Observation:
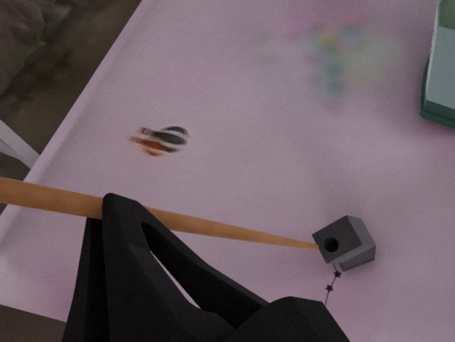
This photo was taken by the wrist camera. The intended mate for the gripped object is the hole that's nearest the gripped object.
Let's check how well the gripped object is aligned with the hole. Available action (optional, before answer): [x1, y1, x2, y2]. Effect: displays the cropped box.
[280, 220, 380, 320]
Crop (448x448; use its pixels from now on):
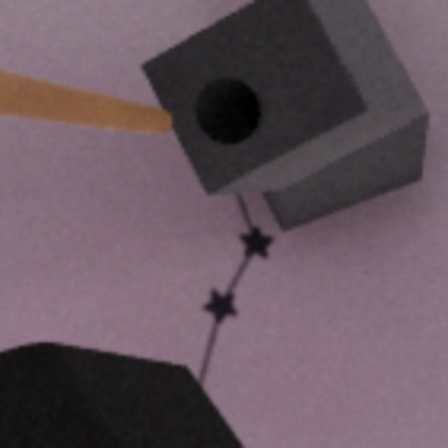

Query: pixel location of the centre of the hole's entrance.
(227, 110)

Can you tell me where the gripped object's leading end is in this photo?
(162, 122)

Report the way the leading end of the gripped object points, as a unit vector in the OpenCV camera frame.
[0.51, 0.20, 0.84]

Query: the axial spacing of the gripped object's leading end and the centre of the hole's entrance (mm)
13 mm

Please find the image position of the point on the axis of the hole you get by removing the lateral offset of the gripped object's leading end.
(201, 109)

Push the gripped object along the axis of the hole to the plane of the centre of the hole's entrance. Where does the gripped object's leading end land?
(189, 123)

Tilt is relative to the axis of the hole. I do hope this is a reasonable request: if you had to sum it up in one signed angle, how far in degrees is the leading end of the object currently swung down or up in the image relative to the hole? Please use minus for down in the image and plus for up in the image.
-3°

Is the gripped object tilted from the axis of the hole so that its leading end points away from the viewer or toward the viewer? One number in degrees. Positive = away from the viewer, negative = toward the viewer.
-1

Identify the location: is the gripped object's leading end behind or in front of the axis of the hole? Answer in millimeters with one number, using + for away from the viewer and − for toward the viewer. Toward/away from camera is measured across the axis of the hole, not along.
+6

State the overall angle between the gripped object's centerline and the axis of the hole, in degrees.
3°
